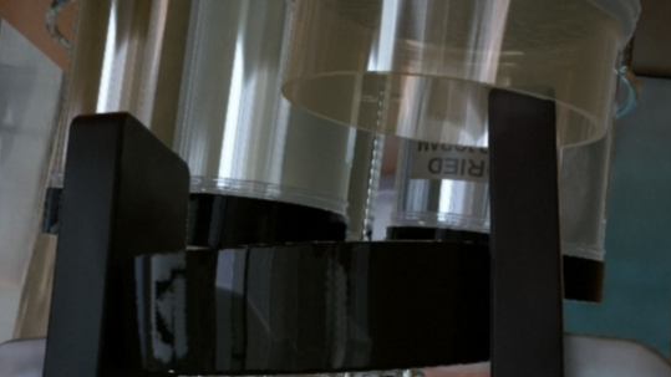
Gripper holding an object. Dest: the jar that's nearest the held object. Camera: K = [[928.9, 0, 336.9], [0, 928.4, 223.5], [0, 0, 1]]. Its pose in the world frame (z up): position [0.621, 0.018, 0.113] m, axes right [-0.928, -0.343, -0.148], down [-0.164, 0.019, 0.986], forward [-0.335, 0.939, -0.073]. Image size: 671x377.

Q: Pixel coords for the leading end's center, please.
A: (315, 255)
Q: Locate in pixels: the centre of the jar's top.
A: (440, 115)
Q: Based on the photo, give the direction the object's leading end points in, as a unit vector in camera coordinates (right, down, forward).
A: [-0.04, -0.99, 0.09]
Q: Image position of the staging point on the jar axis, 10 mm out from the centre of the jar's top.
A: (428, 196)
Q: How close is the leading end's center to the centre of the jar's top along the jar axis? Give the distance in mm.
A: 19 mm
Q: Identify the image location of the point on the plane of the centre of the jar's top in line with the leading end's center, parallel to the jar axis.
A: (339, 97)
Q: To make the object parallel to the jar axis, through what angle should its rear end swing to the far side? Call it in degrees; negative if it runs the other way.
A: 1
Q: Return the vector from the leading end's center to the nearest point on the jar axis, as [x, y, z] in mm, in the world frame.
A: [-12.4, -2.5, 0.0]
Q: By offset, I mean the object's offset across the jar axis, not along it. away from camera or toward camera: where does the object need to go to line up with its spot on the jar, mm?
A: away from camera, 2 mm
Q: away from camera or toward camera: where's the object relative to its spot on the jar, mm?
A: toward camera, 2 mm
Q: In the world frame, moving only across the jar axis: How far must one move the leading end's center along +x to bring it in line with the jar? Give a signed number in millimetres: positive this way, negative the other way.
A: -12
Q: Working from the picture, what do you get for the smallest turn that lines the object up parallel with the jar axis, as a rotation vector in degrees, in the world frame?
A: [-5, 10, 0]
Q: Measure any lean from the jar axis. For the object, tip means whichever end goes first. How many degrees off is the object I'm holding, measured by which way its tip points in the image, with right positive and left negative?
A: -11°
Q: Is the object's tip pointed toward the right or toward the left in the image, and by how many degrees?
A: Toward the left, 11°
